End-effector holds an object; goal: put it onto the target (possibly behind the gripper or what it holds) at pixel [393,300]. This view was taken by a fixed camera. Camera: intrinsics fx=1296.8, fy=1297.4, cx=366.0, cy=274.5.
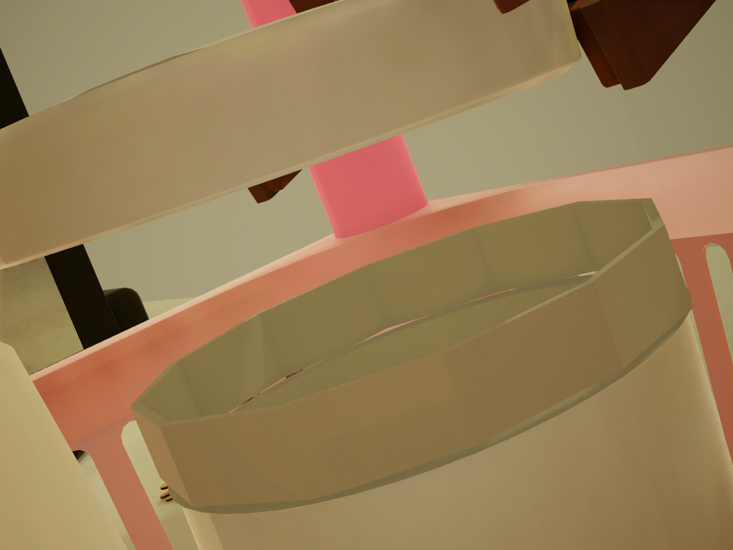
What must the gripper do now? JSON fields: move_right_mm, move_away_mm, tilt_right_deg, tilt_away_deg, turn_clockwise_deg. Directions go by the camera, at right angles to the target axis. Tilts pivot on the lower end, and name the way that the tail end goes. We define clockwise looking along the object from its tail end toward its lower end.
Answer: {"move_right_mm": 8.2, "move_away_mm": 1.1, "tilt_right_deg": -2, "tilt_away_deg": -3, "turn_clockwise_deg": 0}

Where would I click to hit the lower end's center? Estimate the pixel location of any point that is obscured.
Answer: (282, 170)

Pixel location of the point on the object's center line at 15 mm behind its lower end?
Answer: (246, 69)

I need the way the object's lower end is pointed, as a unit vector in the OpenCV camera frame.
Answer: [0.33, 0.94, 0.12]

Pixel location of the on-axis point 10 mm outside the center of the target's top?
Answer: (369, 237)

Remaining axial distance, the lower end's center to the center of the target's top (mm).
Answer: 24 mm

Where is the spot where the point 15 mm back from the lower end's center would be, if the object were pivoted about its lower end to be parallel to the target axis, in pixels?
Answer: (243, 70)

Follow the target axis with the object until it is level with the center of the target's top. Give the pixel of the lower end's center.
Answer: (341, 322)
